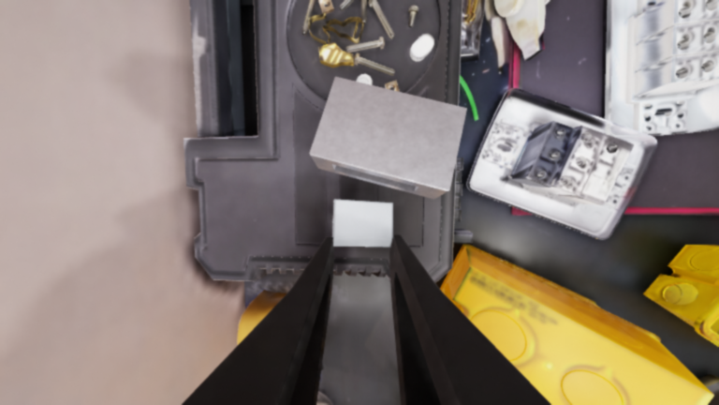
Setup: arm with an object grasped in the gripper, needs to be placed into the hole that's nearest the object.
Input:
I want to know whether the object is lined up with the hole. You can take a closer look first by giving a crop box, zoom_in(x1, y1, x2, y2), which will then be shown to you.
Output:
zoom_in(310, 130, 470, 290)
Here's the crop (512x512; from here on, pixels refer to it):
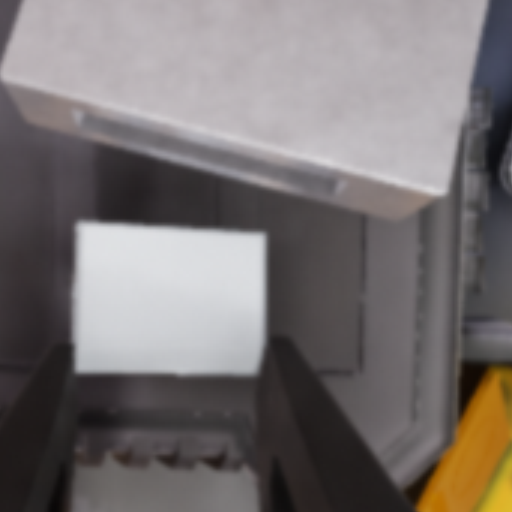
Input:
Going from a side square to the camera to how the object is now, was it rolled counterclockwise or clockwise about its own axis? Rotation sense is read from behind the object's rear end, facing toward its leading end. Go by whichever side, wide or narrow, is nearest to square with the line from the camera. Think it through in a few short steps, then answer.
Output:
Across its leading end, its midline runs from (77, 222) to (262, 234)
Square to the camera, that would run from (78, 226) to (269, 231)
So it's rolled about 14° clockwise
Final answer: clockwise
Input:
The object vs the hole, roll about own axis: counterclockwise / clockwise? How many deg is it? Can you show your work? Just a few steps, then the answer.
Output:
Across its leading end, its midline runs from (77, 222) to (262, 234)
Matched to the hole, that would run from (78, 226) to (269, 231)
So it's rolled about 14° clockwise
Final answer: clockwise, 14°
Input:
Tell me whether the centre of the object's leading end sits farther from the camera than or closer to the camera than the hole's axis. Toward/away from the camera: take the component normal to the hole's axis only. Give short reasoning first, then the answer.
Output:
Leading end at (173, 228), hole at (206, 154)
Gap along the axis ≈ 5.7 mm
Pushed straight in, it lands at (183, 191)
Its miss has a component of 41.3 px farther from the camera
Scale that way ≈ 1.98 px/mm
Offset = 41.3 / 1.98 = 20.9 mm
Final answer: farther
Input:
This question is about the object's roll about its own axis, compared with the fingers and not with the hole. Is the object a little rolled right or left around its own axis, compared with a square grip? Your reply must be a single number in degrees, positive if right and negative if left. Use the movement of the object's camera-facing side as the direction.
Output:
+13
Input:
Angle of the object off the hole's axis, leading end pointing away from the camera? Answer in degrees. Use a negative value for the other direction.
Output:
-1
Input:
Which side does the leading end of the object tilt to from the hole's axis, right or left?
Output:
left
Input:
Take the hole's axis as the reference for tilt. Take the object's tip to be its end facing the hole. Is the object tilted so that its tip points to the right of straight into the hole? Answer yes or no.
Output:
no
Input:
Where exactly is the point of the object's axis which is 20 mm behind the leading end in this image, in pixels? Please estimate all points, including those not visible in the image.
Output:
(169, 371)
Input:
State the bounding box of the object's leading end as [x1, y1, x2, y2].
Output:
[76, 221, 266, 235]
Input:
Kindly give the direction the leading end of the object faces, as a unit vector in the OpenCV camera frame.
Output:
[0.03, -0.99, 0.14]
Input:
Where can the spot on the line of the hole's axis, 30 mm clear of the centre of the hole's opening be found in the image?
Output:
(135, 414)
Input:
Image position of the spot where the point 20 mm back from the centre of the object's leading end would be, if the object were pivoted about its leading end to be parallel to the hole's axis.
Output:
(135, 366)
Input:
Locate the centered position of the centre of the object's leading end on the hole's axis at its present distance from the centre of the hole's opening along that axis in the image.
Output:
(193, 201)
